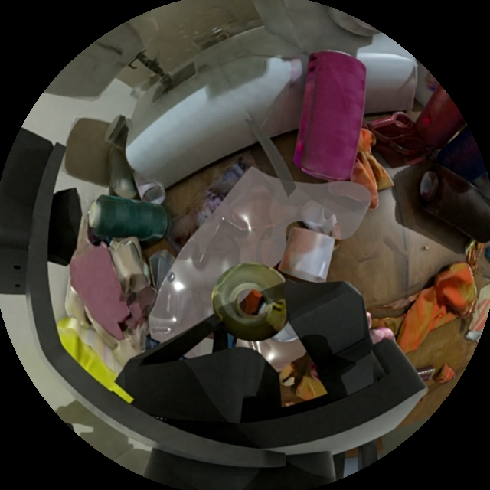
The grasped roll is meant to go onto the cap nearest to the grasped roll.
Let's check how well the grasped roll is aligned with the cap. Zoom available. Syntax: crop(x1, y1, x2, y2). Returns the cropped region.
crop(190, 220, 360, 390)
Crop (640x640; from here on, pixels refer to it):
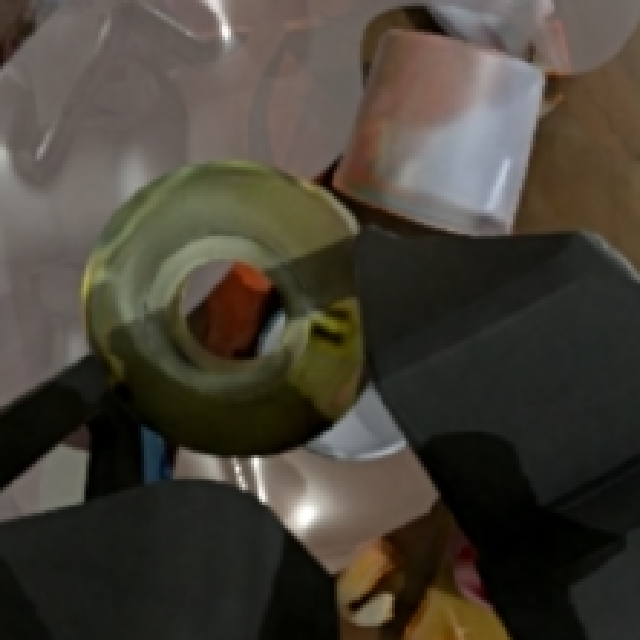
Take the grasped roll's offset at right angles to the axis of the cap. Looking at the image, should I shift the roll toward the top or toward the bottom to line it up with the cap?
Shift it toward the bottom of the image.
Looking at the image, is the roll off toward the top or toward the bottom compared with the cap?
It's off toward the top of the image.
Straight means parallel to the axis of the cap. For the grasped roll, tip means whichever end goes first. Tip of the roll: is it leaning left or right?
Left.
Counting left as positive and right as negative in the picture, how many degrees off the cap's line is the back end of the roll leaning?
-7°
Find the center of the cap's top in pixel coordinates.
[346, 379]
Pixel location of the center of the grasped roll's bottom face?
[236, 307]
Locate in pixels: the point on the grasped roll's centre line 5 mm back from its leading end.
[230, 313]
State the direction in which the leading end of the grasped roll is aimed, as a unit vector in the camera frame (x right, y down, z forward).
[0.27, 0.10, 0.96]
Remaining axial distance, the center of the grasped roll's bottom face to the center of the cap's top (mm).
20 mm
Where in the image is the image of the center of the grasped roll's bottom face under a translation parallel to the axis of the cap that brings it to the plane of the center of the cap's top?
[267, 282]
